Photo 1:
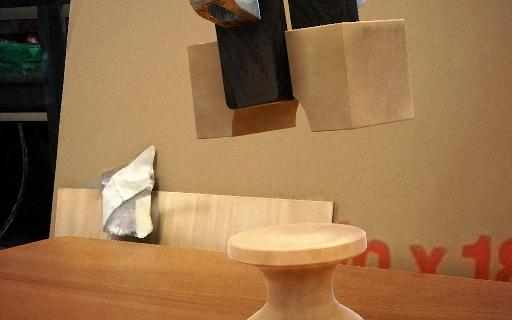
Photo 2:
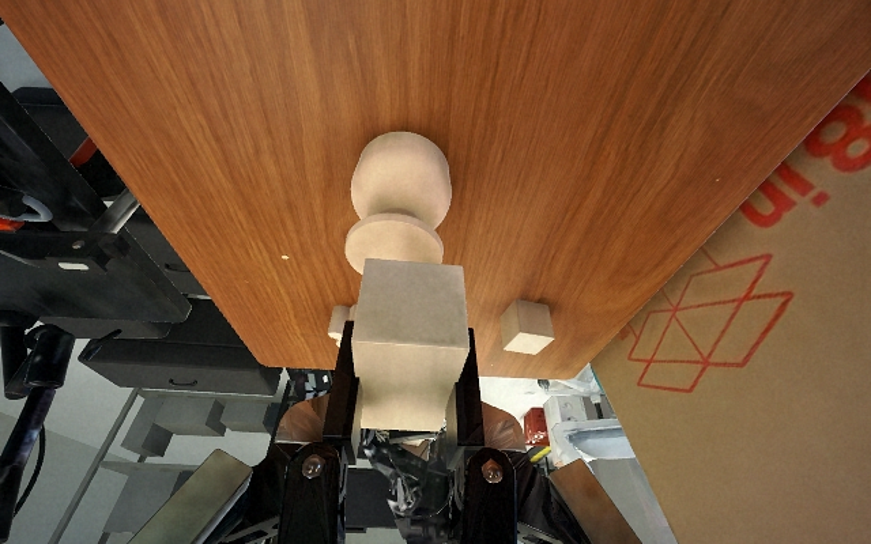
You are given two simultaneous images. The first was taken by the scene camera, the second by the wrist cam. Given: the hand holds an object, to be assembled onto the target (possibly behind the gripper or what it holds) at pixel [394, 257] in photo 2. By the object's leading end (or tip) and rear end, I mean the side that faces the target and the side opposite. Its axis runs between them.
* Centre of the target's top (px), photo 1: (296, 235)
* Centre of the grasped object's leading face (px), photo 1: (302, 129)
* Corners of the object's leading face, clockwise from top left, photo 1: (196, 139), (260, 129), (415, 118), (352, 129)
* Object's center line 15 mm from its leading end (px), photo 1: (297, 79)
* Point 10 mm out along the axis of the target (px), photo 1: (294, 201)
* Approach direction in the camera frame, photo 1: [0.07, 0.99, 0.12]
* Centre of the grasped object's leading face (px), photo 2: (408, 319)
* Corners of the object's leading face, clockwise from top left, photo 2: (365, 257), (463, 265), (438, 361), (369, 357)
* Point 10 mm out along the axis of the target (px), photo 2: (391, 276)
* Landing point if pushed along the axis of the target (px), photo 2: (413, 255)
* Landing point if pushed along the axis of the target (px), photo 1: (308, 230)
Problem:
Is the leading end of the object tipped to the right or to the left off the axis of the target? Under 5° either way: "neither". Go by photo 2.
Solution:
neither
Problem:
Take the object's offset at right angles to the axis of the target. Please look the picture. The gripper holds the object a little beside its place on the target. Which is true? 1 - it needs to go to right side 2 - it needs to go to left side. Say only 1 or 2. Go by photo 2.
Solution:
2
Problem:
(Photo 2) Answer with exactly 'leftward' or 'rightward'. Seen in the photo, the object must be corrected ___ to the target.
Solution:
leftward
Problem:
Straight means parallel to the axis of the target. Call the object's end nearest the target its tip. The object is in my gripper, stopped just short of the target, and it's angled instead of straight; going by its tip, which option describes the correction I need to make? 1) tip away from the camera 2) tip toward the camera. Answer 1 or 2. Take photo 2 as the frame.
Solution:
2
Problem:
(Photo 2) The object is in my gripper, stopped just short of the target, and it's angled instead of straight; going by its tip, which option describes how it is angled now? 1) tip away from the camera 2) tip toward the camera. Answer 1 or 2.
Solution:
1
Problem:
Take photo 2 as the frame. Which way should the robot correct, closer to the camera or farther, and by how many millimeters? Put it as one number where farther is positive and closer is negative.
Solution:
+2 mm
